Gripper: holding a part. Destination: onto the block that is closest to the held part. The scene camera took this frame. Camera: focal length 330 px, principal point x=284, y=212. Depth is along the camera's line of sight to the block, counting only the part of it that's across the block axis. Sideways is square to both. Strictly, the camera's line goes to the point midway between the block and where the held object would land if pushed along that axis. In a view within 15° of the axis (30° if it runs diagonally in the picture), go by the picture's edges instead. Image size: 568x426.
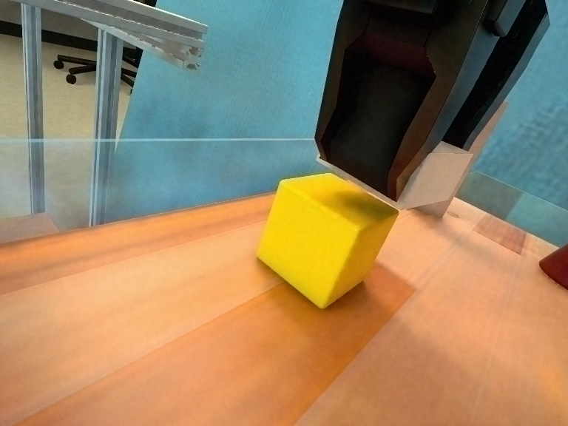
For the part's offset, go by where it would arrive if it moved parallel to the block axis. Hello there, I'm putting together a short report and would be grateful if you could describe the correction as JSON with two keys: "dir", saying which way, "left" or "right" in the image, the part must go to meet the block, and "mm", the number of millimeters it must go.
{"dir": "left", "mm": 8.9}
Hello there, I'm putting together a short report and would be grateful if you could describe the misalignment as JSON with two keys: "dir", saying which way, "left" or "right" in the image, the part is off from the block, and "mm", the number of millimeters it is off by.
{"dir": "right", "mm": 8.9}
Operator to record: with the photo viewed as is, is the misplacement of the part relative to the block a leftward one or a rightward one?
Rightward
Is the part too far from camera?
No
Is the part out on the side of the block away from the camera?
No
